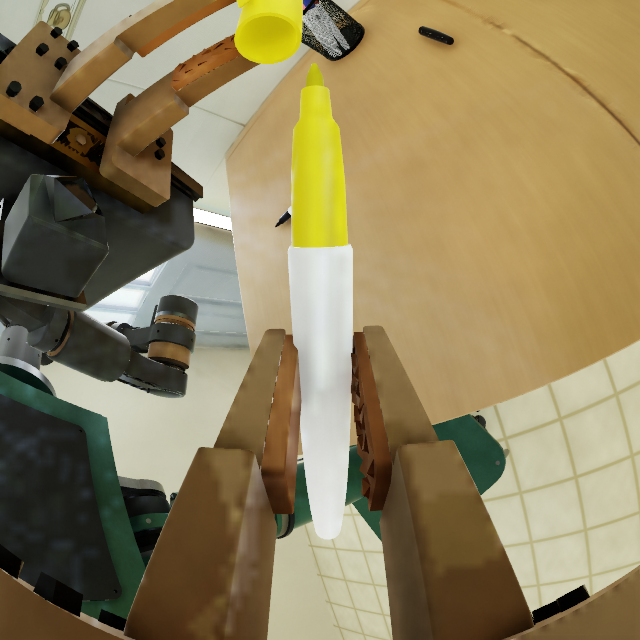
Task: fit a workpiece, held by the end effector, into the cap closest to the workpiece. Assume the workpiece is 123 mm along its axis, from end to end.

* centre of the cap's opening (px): [267, 39]
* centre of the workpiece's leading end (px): [314, 64]
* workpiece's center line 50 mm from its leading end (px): [322, 316]
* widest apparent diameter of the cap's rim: 59 px
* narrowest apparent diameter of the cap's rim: 45 px
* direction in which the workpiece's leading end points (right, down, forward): [-0.03, -0.94, -0.33]
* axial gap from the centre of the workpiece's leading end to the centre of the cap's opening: 7 mm
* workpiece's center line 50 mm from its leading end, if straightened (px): [325, 331]
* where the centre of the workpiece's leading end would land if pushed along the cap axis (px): [313, 48]
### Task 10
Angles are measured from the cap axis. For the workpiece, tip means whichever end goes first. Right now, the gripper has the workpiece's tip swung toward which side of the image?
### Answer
Left
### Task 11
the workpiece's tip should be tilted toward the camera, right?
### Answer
no
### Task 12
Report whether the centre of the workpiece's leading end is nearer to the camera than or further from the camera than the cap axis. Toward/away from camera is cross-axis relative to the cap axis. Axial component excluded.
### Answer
further
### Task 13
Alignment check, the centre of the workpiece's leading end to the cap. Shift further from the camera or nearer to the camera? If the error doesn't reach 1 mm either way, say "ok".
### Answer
nearer
